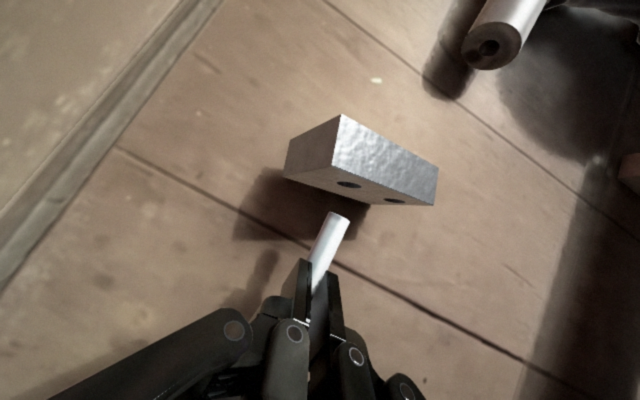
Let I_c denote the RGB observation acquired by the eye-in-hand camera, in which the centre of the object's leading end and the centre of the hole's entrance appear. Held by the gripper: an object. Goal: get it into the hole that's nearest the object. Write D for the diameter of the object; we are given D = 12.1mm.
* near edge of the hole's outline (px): (349, 182)
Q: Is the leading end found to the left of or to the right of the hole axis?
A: left
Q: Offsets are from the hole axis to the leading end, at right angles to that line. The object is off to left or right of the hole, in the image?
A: Left
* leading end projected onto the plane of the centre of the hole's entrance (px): (345, 182)
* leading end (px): (339, 216)
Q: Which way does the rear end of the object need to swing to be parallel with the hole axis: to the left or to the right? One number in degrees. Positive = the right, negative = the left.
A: 15
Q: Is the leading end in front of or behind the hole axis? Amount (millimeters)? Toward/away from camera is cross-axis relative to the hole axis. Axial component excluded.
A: Can't tell exactly from this view: somewhere between 9.0 mm in front and 2.0 mm behind. I'd look again from closer, or from another side.
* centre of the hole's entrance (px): (348, 185)
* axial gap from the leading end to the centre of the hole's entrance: 18.5 mm
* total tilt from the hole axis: 15°
